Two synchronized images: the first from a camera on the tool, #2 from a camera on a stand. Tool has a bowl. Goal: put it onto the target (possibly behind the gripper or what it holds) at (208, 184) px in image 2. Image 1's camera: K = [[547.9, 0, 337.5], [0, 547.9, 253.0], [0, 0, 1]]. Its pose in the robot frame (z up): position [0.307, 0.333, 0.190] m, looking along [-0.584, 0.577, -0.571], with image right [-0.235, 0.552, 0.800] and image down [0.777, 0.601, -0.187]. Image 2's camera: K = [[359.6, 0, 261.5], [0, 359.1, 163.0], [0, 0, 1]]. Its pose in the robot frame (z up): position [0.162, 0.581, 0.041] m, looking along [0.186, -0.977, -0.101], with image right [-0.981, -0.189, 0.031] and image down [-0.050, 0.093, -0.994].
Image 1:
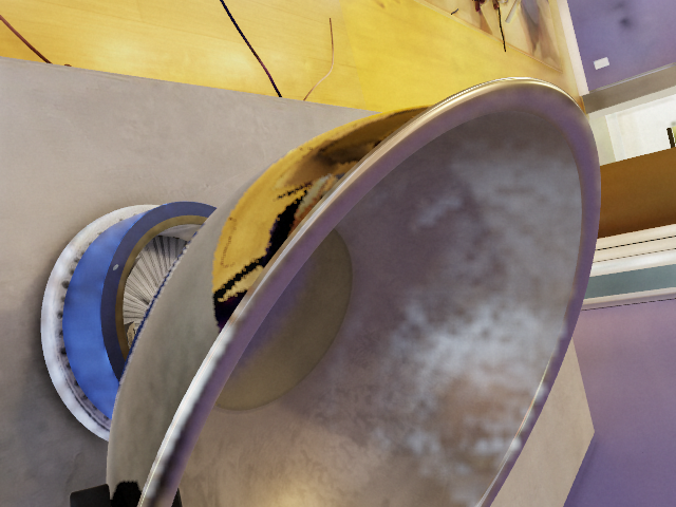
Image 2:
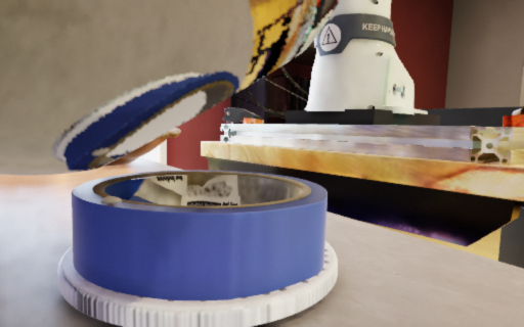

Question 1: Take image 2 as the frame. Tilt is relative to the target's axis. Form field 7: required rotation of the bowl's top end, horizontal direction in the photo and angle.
Right, 32°
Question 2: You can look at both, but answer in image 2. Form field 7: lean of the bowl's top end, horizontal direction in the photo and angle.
Left, 32°
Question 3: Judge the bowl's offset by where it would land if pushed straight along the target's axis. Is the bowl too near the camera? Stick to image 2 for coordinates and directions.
Yes
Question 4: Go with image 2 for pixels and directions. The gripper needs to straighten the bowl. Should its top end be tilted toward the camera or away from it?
away
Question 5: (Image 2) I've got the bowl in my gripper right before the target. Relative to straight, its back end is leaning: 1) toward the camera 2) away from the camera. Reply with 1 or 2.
1
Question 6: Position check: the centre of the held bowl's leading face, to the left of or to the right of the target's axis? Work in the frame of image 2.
Left
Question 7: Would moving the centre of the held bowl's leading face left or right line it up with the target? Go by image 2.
Right
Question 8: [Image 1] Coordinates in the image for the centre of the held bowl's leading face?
(278, 315)
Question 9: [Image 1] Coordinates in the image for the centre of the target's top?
(211, 313)
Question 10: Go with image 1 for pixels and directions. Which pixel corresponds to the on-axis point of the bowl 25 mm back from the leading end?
(324, 345)
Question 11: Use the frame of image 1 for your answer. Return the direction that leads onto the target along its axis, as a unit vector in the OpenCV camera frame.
[-0.80, 0.19, 0.57]
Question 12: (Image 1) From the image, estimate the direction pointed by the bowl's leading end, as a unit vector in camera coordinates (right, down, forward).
[-0.71, -0.35, 0.61]
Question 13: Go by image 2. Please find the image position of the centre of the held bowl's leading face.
(202, 107)
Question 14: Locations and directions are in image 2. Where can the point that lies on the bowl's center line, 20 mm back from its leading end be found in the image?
(172, 56)
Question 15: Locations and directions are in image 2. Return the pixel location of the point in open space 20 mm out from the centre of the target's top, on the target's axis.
(209, 133)
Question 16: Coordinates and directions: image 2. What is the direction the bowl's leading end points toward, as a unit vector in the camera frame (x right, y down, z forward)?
[0.48, 0.84, 0.24]
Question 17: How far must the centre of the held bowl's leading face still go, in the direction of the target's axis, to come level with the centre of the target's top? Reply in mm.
29.8 mm
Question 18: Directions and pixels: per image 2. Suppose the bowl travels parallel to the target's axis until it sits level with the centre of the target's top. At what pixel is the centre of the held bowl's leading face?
(201, 188)
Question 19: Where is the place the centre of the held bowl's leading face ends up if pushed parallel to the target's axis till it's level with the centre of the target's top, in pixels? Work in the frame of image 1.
(225, 324)
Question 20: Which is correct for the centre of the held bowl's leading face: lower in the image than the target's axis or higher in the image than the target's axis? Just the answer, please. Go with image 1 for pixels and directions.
Lower
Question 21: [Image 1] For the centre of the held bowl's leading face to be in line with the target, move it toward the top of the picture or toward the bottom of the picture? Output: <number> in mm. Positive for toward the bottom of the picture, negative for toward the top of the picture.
-5.3
